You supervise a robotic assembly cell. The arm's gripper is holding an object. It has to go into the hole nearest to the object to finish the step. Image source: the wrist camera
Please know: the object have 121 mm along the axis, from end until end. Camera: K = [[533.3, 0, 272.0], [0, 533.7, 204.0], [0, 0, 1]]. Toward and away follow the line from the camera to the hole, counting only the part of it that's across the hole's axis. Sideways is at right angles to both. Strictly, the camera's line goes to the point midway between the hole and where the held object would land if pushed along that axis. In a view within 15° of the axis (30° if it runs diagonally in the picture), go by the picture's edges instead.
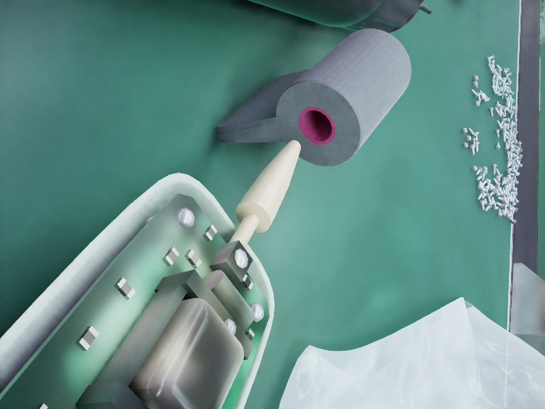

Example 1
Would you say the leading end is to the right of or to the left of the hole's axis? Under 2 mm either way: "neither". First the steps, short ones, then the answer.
Leading end at [294, 145], hole at [316, 126]
Gap along the axis ≈ 9.5 mm
Pushed straight in, it lands at [314, 125]
Its miss has a component of 1.8 px to the left
Scale that way ≈ 4.59 px/mm
Offset = 1.8 / 4.59 = 0.4 mm
Answer: neither
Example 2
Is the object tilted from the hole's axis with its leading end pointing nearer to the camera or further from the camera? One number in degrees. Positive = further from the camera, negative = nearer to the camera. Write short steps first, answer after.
If it were straight, the object would be seen about 41° from end-on
It's seen about 35° from end-on
Its tail end leans 41 - 35 = 6° nearer to the camera, so its leading end points further from the camera
Answer: 6
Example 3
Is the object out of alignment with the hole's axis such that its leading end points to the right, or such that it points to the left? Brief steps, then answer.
Leading end at [294, 145]
50 mm back along its center line: [187, 330]
If it were straight, that would be at [133, 312]
The difference has a component of 50.5 px to the right
At about 7.16 px/mm, that's 50.5 / 7.16 = 7.1 mm
Its tail end leans asin(7.1 / 50) = 8° that way, so its leading end points to the left
Answer: left
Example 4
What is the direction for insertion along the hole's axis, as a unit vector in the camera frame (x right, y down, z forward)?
[0.49, -0.55, 0.68]
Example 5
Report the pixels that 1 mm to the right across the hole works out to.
4.6
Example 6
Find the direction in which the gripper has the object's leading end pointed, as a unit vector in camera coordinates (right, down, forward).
[0.32, -0.59, 0.74]
